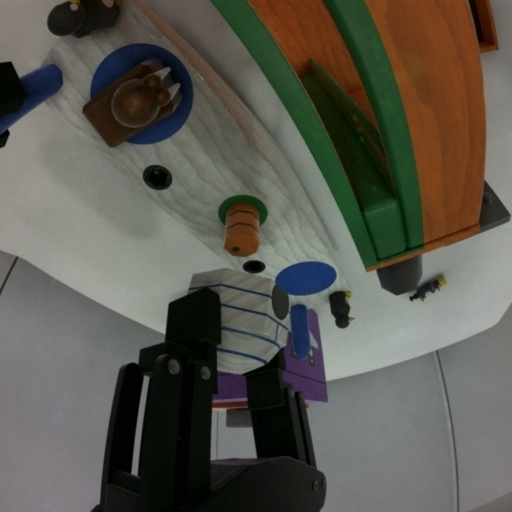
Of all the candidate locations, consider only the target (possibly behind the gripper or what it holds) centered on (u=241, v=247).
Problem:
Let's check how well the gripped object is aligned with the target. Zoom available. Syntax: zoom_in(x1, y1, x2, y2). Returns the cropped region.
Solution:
zoom_in(110, 200, 320, 410)
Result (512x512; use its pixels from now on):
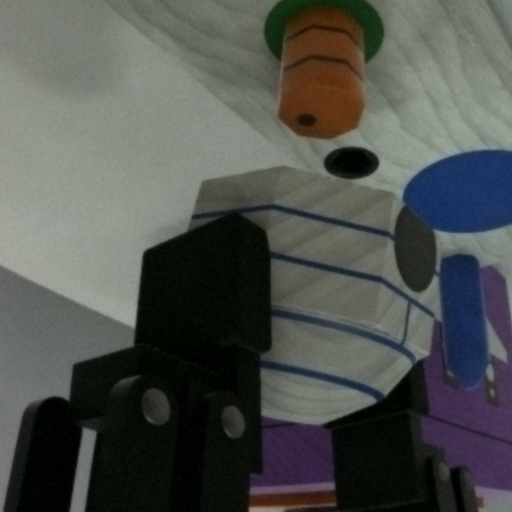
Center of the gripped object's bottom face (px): [316, 228]
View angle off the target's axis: 50 degrees
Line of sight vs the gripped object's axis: 68 degrees
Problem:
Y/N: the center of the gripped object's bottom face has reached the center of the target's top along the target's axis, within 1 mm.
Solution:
No
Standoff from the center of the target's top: 21 mm
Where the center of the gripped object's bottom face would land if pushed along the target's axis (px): [318, 127]
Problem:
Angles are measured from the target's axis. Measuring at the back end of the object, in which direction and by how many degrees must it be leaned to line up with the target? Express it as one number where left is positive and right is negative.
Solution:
-9°
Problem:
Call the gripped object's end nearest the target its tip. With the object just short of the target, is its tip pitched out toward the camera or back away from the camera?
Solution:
Out toward the camera
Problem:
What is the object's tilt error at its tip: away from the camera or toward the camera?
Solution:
The tip is off by 7° toward the camera.
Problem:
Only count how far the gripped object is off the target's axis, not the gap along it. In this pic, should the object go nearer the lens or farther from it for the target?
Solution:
Nearer
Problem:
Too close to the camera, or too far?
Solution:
Too far.
